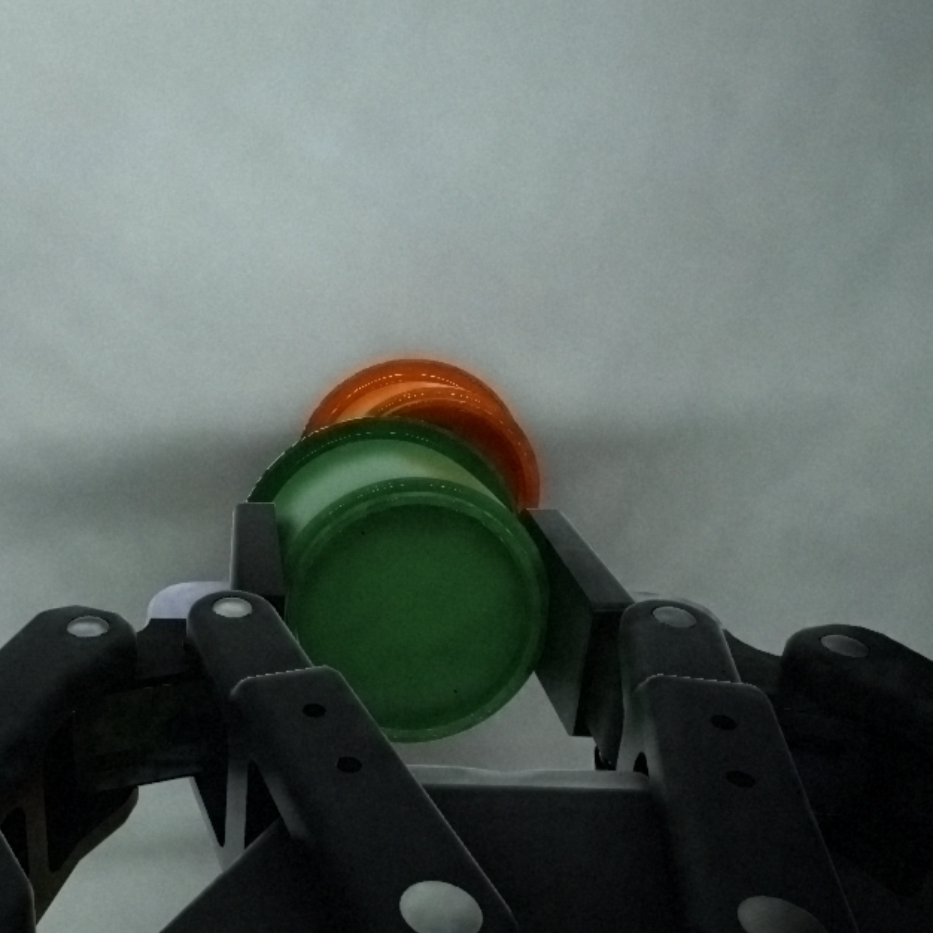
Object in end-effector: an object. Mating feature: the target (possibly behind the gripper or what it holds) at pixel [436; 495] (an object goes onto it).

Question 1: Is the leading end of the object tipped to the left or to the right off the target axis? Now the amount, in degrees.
1.4° left
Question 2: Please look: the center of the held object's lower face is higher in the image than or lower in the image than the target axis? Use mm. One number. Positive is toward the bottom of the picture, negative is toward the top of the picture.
11.8
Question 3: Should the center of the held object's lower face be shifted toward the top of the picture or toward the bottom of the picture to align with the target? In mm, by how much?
11.8 mm up
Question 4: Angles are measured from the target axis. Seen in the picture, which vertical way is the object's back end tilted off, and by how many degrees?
Down, 2.7°
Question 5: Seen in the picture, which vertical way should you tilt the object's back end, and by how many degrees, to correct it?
Up, 2.7°
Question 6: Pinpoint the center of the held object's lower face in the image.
[376, 558]
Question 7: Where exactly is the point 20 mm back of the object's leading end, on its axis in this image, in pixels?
[394, 588]
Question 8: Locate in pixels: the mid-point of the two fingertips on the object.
[388, 551]
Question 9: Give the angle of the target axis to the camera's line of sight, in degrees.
13.7
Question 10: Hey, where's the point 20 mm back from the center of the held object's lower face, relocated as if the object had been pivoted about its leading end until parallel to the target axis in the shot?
[392, 583]
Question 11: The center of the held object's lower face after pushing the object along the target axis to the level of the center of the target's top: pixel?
[374, 554]
